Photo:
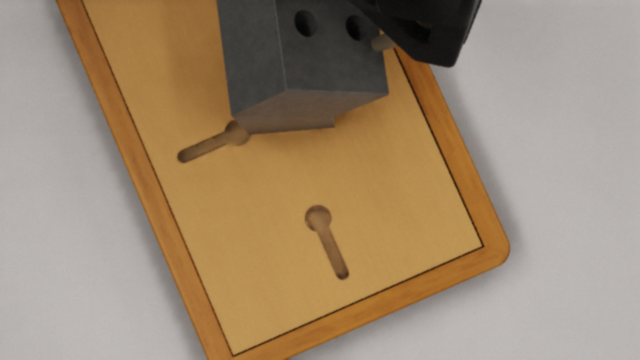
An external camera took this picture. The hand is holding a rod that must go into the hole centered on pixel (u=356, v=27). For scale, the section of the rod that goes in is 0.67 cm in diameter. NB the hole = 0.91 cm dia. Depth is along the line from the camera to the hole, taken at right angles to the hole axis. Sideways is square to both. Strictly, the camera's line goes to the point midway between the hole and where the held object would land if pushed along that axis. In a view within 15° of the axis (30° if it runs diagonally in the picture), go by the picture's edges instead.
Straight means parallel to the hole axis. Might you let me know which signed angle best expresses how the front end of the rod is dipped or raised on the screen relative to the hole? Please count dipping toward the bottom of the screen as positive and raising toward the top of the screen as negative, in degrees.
-3°
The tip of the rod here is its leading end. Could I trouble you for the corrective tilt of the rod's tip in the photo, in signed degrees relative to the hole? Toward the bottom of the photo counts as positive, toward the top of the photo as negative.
+3°
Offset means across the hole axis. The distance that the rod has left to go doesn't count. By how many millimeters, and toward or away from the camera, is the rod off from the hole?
2 mm away from the camera.
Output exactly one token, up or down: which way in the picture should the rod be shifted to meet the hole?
up
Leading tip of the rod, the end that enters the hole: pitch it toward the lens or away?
Toward the lens
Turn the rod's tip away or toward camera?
toward
